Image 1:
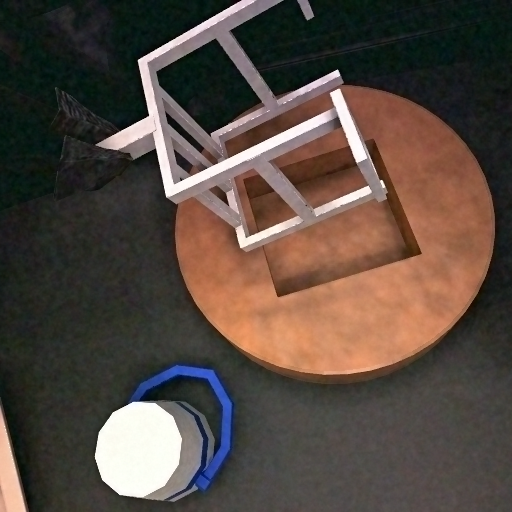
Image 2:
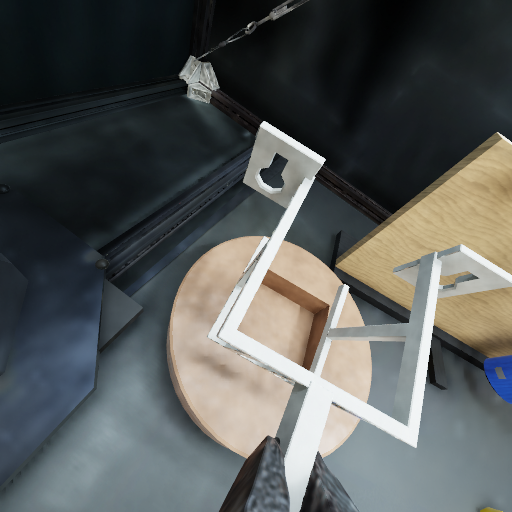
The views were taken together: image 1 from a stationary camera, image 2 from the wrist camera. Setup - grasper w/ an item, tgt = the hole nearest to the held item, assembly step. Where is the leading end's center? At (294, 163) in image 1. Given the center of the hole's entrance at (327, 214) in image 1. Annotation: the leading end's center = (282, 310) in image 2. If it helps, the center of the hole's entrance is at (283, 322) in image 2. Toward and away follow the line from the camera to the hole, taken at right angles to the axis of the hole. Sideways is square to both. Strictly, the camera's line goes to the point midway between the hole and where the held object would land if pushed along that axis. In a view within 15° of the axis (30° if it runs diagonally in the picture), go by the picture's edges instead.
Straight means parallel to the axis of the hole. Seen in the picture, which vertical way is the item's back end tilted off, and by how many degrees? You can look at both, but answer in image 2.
Down, 7°

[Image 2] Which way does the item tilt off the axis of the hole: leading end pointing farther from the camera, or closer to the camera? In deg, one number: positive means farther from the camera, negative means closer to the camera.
13

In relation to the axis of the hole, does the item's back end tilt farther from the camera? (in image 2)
No

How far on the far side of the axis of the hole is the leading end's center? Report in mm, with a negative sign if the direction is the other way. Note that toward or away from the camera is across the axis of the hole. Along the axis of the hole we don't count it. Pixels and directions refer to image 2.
-17.6

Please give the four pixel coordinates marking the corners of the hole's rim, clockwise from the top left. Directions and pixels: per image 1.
(242, 179), (373, 138), (422, 254), (277, 297)

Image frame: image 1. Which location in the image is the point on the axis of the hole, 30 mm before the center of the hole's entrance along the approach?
(325, 188)

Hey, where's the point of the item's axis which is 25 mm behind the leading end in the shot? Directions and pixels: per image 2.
(298, 305)

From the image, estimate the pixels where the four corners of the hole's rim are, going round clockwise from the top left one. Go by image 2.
(260, 264), (329, 305), (313, 396), (221, 346)

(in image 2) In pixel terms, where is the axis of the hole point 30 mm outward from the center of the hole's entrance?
(303, 310)

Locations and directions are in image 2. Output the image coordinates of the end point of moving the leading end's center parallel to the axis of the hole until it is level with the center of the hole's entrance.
(262, 325)

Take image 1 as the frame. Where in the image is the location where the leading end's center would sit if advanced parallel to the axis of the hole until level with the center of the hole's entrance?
(299, 195)

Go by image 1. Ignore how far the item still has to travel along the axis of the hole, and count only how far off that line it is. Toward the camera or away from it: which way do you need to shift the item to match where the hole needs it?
Toward

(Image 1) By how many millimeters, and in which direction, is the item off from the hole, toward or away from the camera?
13.4 mm away from the camera
